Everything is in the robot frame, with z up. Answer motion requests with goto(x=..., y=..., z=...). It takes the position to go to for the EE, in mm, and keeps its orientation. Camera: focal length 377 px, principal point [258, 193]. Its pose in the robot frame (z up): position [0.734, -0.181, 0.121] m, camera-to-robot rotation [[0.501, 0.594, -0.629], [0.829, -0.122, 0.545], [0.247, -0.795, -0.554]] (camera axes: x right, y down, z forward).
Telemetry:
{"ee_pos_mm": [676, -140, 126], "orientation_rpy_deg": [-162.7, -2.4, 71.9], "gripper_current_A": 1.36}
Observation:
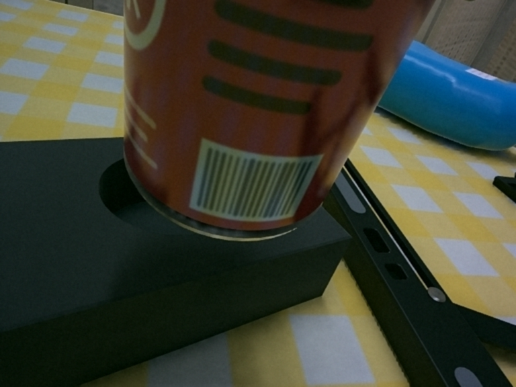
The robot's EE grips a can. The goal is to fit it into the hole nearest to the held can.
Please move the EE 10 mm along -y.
goto(x=676, y=-150, z=126)
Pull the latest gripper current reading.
1.36 A
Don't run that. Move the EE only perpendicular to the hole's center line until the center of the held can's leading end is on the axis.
goto(x=637, y=-136, z=126)
